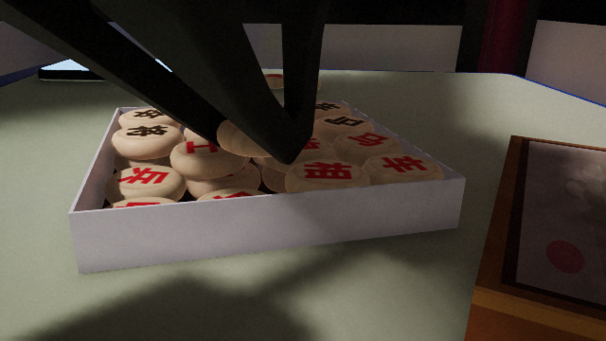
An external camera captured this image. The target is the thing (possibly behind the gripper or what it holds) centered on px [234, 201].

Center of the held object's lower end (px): [259, 147]
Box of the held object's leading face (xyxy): [219, 136, 298, 159]
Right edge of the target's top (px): [276, 200]
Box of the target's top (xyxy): [193, 185, 276, 221]
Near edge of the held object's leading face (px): [261, 159]
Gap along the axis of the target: 13.3 mm
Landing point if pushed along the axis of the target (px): [259, 185]
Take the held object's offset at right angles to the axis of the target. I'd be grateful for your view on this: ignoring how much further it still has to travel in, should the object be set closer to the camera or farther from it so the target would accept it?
closer
